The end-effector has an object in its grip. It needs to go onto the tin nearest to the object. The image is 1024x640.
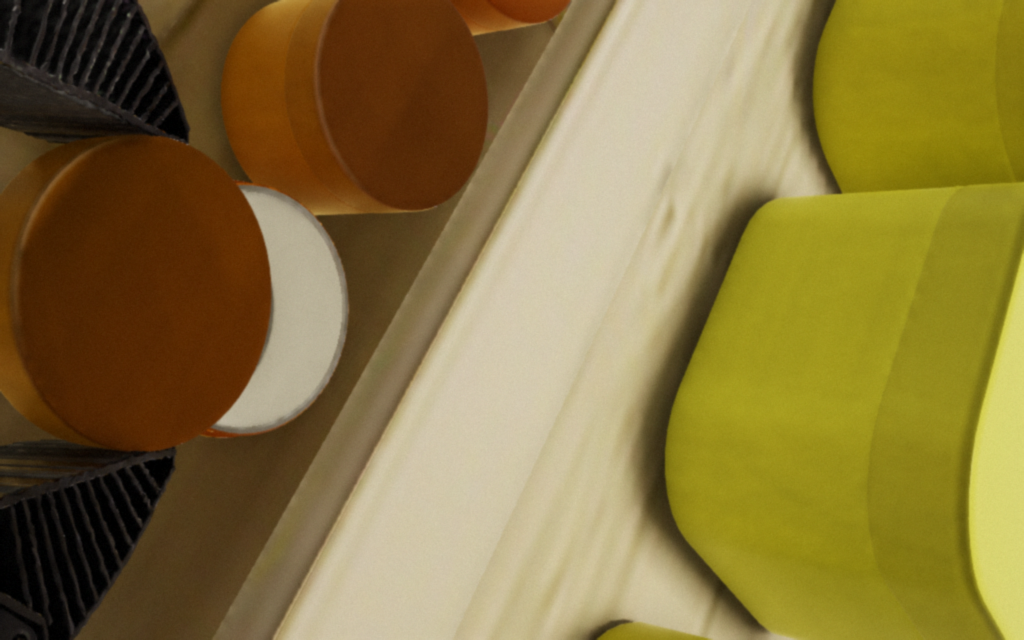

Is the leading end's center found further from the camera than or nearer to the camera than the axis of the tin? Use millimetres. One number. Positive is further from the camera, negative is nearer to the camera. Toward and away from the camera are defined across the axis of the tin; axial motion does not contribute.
-33.6

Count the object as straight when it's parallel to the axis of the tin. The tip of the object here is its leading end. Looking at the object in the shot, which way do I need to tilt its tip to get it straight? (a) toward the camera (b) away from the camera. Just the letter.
b

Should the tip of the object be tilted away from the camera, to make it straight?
Yes
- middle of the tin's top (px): (254, 309)
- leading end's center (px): (115, 292)
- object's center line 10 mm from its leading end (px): (155, 293)
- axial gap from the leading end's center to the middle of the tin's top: 7.2 mm
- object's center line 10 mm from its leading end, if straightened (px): (148, 293)
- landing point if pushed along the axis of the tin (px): (94, 292)
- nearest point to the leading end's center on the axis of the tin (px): (276, 310)
